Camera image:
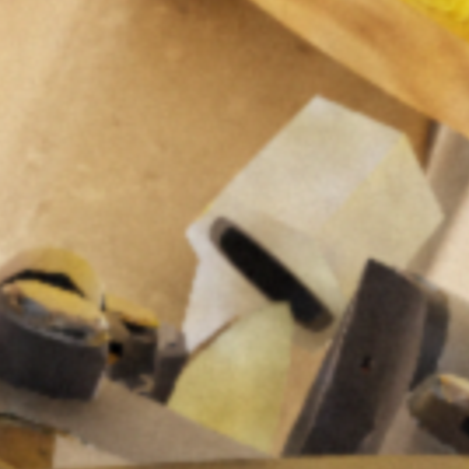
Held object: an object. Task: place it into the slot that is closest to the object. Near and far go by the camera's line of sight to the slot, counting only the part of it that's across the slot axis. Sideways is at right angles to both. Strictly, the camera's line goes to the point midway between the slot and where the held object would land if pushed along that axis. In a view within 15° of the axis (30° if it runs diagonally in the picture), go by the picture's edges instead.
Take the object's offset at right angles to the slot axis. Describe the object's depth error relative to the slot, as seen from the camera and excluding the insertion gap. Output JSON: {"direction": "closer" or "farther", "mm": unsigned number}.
{"direction": "farther", "mm": 1.5}

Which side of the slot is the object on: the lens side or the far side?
the far side

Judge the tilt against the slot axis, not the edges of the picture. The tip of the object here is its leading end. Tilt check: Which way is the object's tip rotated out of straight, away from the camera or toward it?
The tip is rotated 10° toward the camera.

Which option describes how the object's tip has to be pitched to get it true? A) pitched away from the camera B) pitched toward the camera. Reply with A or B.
A

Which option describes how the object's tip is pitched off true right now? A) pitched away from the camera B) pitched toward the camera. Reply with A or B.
B

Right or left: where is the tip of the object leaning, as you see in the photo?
left

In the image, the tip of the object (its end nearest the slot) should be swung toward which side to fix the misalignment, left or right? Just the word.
right

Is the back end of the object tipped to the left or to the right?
right

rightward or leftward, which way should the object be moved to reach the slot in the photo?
leftward

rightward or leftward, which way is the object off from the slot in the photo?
rightward
